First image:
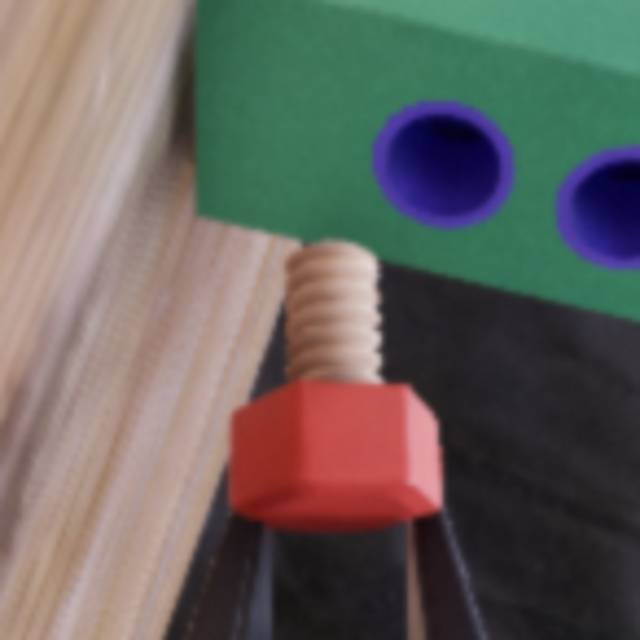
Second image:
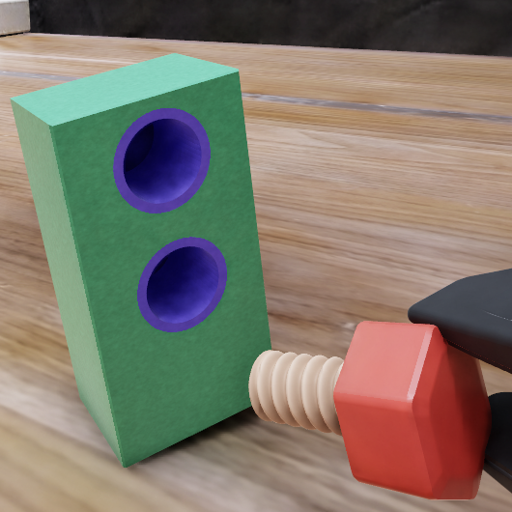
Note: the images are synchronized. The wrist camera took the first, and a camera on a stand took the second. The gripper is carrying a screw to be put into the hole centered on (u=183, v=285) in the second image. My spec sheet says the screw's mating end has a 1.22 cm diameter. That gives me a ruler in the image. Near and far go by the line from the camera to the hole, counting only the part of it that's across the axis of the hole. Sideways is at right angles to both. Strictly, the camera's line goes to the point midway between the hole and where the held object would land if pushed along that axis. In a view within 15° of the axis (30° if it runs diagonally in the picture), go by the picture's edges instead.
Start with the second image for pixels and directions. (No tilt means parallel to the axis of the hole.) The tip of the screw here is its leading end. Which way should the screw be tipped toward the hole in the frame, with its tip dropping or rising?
rising

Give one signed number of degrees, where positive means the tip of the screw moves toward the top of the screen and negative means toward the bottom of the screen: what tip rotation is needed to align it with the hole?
28

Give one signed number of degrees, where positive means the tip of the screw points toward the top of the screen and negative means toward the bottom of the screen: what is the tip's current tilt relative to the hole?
-28

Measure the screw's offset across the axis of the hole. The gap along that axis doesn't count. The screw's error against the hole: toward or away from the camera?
Away

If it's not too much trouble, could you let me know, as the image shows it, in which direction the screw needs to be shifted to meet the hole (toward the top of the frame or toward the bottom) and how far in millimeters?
Toward the top of the frame, 4 mm

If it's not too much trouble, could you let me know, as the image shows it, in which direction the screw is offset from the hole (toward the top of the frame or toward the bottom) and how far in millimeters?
Toward the bottom of the frame, 4 mm
